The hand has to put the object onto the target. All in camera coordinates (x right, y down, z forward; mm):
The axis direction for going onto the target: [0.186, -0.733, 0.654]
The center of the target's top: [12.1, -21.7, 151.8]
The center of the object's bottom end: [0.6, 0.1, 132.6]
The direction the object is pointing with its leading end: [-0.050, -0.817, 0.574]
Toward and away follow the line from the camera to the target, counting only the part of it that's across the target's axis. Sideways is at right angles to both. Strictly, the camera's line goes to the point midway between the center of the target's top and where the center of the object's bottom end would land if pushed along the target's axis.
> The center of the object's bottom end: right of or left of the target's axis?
Left
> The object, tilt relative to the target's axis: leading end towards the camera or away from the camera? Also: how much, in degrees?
5° towards
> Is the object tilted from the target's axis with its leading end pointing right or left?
Left
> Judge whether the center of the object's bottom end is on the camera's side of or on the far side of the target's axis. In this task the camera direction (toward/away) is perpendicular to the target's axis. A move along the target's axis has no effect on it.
Far side
